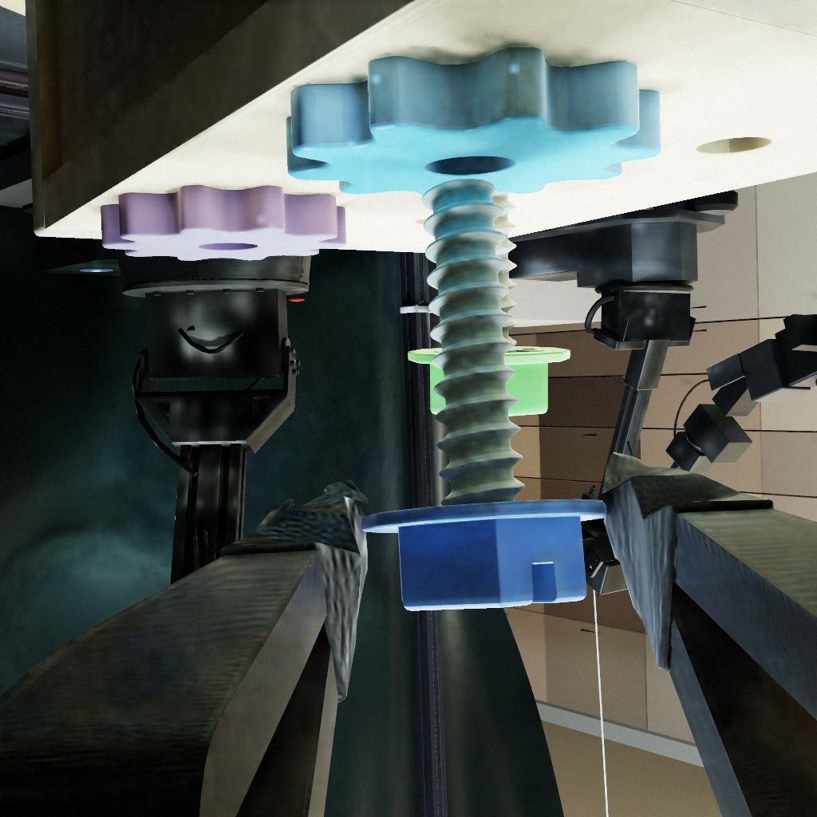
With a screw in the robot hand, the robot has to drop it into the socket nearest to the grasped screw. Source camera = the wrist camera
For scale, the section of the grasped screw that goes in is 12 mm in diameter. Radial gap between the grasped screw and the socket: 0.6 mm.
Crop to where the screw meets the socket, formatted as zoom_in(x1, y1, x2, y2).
zoom_in(270, 100, 650, 480)
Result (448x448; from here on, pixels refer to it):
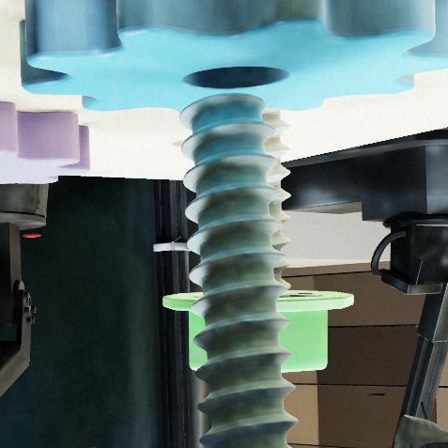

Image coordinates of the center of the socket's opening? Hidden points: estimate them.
(235, 78)

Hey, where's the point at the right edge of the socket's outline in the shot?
(289, 75)

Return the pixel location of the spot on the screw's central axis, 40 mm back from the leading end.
(244, 425)

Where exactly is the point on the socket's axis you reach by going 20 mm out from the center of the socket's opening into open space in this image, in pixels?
(241, 239)

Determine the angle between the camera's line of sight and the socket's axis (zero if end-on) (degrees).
78.5 degrees

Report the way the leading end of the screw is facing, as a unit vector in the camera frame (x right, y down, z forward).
[-0.06, -0.99, 0.16]

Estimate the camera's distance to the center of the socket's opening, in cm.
14.9 cm

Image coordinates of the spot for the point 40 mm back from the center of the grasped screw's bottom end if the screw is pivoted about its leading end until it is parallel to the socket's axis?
(232, 426)

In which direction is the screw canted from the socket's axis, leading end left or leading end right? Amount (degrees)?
Left, 2.0 degrees

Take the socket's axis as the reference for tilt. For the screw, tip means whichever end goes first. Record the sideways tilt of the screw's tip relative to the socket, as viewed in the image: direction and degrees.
Left, 2.0°

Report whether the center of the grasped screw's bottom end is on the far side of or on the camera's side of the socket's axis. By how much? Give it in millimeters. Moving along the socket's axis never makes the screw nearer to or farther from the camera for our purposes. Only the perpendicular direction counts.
Camera's side, 0.3 mm

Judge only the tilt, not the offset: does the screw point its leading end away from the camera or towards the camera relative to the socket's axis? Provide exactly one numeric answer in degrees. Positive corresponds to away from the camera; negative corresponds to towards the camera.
+11.3

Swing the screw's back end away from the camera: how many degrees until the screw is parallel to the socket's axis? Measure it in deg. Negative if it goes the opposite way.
+11.3

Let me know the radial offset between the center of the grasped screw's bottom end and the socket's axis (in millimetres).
1.9 mm
